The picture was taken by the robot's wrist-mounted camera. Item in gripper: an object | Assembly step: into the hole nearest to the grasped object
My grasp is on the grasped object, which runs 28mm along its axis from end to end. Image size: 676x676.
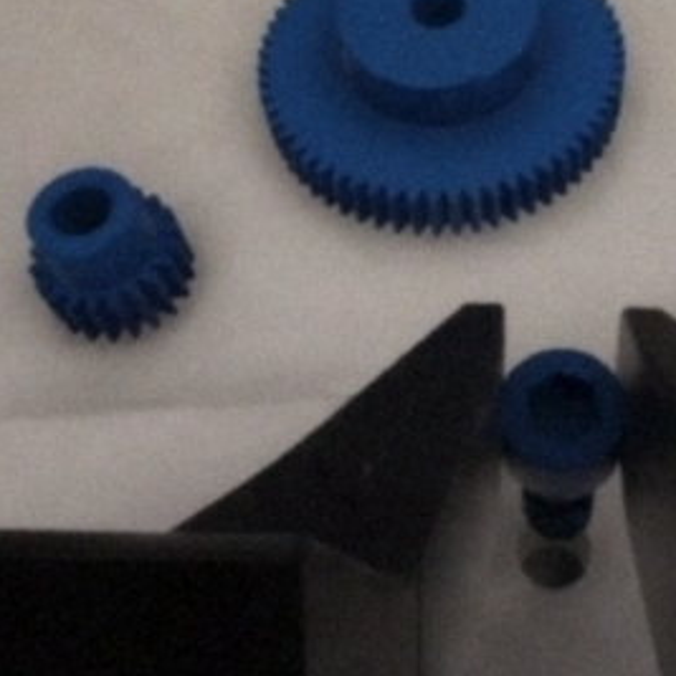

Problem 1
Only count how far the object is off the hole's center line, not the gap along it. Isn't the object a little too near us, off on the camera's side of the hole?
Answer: No
